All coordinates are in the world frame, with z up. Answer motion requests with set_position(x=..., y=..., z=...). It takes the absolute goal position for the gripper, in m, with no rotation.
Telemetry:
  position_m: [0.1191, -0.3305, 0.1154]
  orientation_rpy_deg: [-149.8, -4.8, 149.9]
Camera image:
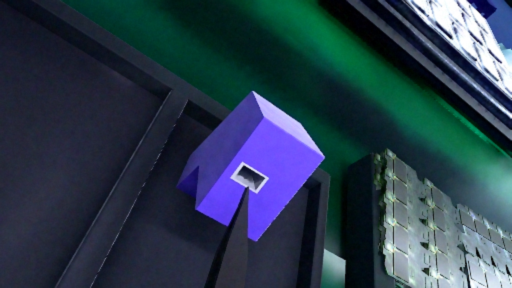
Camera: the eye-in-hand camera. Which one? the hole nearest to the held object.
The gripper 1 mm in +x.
set_position(x=0.1201, y=-0.3305, z=0.1154)
